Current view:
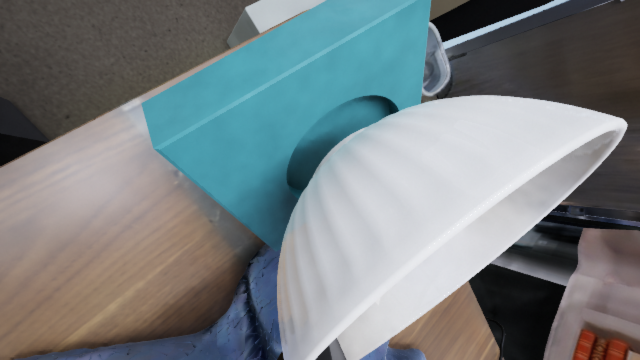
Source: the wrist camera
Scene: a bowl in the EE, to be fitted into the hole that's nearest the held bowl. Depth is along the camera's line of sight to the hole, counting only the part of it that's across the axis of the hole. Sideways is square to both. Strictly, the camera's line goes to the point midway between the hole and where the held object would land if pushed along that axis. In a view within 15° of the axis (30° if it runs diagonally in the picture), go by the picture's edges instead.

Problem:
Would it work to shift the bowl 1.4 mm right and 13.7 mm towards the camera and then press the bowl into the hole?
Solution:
Not yet. That move goes the wrong way. Shift the bowl 1.4 mm right and 13.7 mm away from the camera. Then push it straight in.
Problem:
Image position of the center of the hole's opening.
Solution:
(347, 155)
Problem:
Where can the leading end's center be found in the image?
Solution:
(356, 171)
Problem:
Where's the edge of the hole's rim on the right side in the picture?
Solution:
(399, 110)
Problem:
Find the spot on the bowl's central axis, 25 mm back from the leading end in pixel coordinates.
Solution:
(387, 204)
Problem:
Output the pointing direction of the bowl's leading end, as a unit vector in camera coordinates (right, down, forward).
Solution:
[-0.50, -0.66, 0.56]
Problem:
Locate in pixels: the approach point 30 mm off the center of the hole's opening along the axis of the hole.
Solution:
(377, 190)
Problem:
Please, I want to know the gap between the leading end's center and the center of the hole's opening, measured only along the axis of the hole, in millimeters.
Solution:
20.4
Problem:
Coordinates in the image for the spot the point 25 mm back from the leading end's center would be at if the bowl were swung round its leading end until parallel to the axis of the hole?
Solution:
(387, 205)
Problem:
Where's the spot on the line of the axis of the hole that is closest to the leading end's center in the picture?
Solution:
(366, 178)
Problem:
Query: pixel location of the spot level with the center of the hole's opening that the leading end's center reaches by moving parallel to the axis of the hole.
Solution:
(336, 147)
